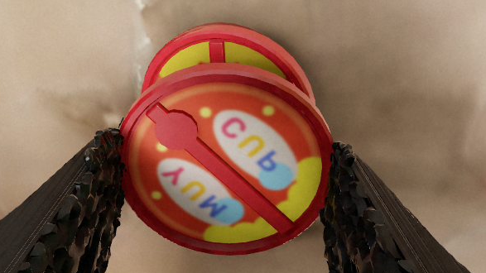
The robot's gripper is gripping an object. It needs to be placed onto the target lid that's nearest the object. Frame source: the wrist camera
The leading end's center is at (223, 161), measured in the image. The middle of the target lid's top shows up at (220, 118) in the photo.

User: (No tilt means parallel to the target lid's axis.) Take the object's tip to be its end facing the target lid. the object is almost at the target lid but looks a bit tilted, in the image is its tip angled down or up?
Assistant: its tip is angled up.
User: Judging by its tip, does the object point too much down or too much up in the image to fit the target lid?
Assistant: up
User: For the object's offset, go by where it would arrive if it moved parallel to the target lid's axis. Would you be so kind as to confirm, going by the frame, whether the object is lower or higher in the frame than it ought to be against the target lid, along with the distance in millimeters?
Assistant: Lower, 1 mm
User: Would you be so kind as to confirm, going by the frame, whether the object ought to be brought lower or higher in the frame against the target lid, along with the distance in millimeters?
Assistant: Higher, 1 mm
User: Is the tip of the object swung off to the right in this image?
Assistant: No.
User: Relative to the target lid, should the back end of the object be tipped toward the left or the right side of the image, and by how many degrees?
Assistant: Toward the left side, 14.4 degrees
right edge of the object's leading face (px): (333, 165)
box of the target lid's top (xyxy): [139, 29, 312, 197]
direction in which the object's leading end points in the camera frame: [0.11, -0.39, 0.92]
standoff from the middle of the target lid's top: 20 mm
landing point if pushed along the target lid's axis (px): (243, 125)
